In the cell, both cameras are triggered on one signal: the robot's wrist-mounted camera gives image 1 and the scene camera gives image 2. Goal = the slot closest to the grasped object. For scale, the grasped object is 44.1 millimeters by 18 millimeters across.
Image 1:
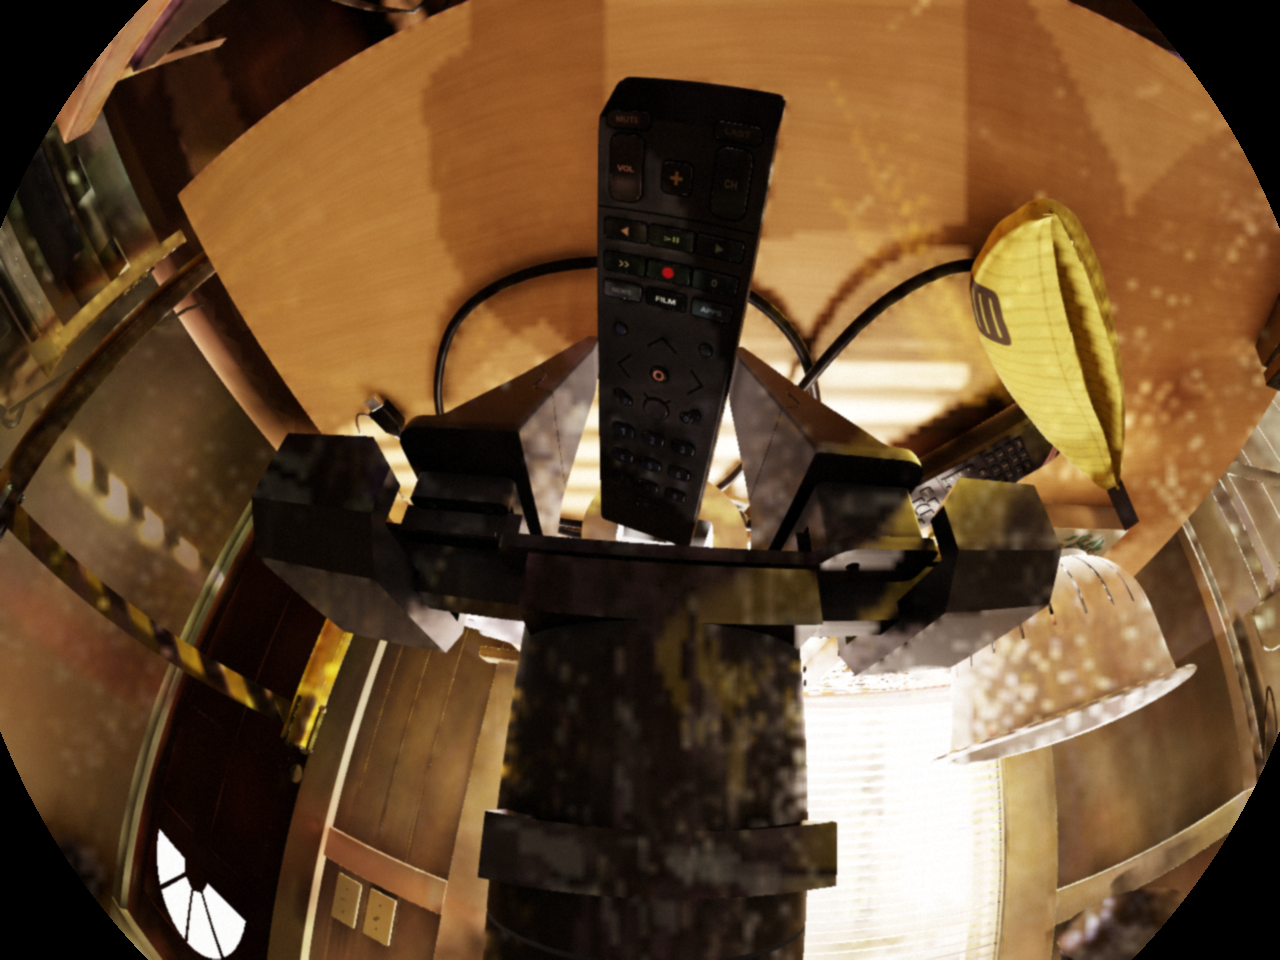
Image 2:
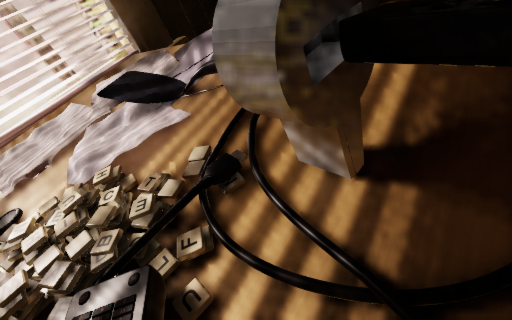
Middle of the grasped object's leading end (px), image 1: (650, 520)
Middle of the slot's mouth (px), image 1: (666, 531)
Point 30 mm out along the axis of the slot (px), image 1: (673, 494)
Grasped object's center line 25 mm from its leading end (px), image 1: (653, 487)
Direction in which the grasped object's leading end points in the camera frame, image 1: [-0.05, 0.64, 0.77]
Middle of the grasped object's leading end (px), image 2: (363, 31)
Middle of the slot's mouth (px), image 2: (337, 42)
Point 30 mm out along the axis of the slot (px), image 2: (401, 41)
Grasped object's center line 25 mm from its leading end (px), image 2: (421, 27)
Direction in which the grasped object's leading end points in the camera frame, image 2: [-0.68, -0.26, 0.69]
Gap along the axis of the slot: 0.88 cm
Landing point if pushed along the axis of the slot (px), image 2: (346, 32)
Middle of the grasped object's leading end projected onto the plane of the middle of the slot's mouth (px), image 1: (648, 530)

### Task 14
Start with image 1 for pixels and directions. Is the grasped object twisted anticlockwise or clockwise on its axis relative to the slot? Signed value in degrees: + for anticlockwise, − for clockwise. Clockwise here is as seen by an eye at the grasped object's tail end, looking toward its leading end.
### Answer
-12.5

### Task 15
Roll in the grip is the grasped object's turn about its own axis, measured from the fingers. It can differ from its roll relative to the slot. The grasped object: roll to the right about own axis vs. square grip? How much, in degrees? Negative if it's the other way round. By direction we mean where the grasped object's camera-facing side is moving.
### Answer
-17.9

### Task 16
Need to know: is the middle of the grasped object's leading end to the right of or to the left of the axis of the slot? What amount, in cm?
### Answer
0.86 cm left

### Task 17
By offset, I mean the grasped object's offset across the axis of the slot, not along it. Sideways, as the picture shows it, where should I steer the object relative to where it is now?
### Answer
Further right

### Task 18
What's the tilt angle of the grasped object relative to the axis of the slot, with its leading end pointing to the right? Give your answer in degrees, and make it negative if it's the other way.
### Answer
1.2
